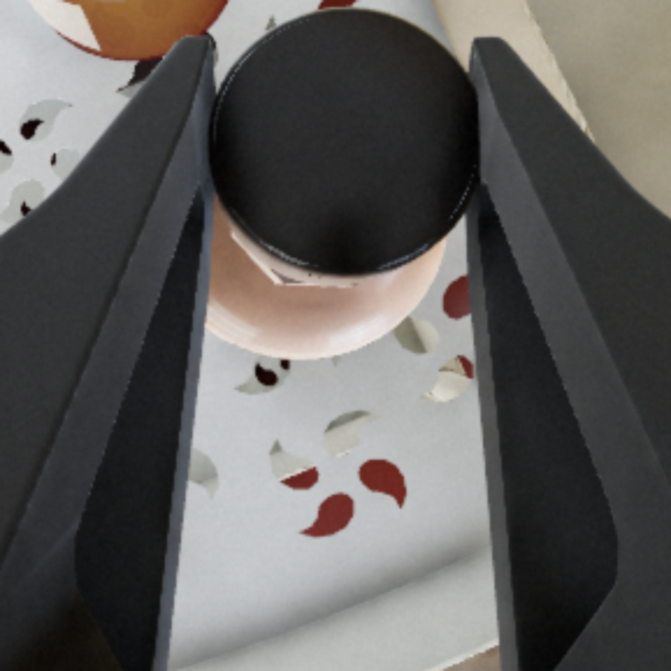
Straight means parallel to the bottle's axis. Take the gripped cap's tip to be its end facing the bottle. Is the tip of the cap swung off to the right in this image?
Yes.
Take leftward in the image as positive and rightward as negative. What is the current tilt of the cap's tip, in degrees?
-6°
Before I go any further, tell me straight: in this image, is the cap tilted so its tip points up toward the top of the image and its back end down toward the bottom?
No
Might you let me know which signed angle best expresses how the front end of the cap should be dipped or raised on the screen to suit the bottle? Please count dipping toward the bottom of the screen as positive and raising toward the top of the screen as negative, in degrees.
-2°
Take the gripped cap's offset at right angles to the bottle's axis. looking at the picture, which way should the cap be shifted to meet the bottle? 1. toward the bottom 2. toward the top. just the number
1
